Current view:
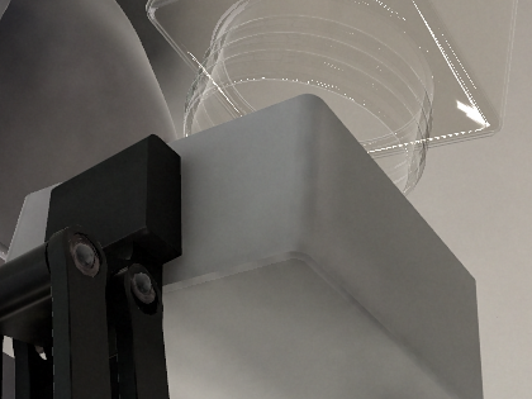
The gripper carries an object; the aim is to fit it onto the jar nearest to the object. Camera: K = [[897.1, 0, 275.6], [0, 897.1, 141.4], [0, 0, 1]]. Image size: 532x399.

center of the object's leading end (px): [256, 241]
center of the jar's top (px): [296, 160]
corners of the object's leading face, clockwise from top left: [19, 196], [314, 87], [480, 283], [218, 343]
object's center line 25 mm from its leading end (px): [241, 378]
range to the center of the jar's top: 17.0 cm
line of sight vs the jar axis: 53 deg
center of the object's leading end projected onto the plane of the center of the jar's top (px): [287, 144]
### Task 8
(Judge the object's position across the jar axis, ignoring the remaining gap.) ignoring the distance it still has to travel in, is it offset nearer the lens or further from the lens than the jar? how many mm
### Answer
nearer the lens, 3.6 mm
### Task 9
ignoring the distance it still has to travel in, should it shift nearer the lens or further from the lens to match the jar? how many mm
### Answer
further from the lens, 3.6 mm
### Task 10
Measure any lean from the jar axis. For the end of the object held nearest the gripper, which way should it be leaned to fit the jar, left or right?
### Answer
left
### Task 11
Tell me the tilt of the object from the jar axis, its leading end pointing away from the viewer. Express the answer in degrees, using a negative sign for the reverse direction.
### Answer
+2
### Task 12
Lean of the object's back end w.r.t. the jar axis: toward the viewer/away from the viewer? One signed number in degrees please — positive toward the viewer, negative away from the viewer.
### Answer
+2
